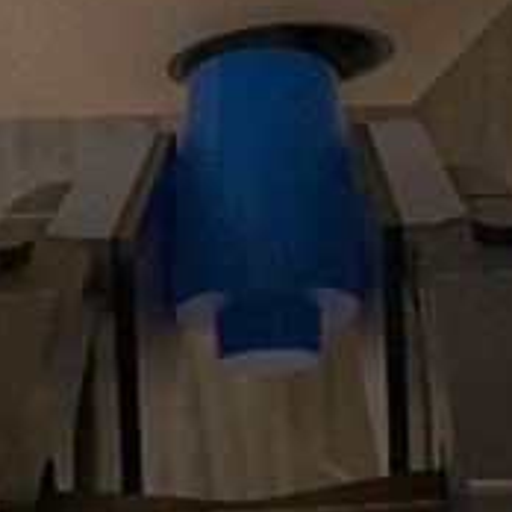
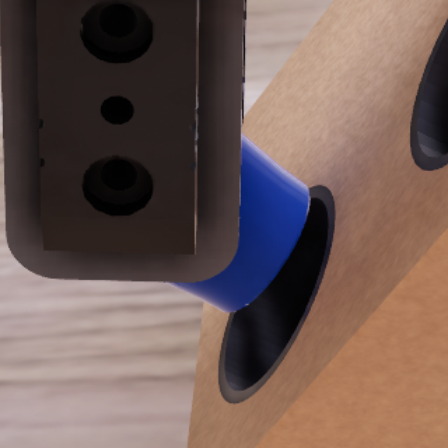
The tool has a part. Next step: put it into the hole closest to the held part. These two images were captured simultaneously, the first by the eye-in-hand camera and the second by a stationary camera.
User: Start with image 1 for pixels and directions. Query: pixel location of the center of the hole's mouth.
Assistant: (281,61)
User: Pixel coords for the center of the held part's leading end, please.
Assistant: (262,79)
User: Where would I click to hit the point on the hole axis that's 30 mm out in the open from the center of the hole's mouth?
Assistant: (309,358)
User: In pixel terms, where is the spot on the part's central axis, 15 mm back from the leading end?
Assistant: (265,222)
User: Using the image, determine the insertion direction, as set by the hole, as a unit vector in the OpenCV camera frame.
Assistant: [-0.11, -0.91, 0.40]
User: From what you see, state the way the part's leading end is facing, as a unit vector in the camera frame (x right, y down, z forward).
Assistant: [-0.06, -0.85, 0.52]
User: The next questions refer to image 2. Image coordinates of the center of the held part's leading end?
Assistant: (266,249)
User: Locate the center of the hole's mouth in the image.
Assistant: (275,293)
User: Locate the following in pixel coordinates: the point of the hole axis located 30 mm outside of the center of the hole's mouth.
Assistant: (9,175)
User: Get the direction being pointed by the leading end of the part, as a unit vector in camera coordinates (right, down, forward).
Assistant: [0.80, 0.51, 0.31]
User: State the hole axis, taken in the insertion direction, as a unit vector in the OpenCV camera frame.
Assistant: [0.87, 0.39, 0.30]
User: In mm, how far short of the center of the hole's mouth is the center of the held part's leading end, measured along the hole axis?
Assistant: 2.7 mm
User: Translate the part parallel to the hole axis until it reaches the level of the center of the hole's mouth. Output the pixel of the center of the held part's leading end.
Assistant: (289,259)
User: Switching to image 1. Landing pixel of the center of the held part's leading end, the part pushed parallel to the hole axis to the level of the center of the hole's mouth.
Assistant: (260,54)
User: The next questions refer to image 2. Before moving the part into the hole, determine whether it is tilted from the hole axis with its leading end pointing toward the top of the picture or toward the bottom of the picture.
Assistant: down
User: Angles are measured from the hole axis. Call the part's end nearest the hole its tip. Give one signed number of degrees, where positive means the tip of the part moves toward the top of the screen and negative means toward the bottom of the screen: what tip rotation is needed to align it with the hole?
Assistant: 8
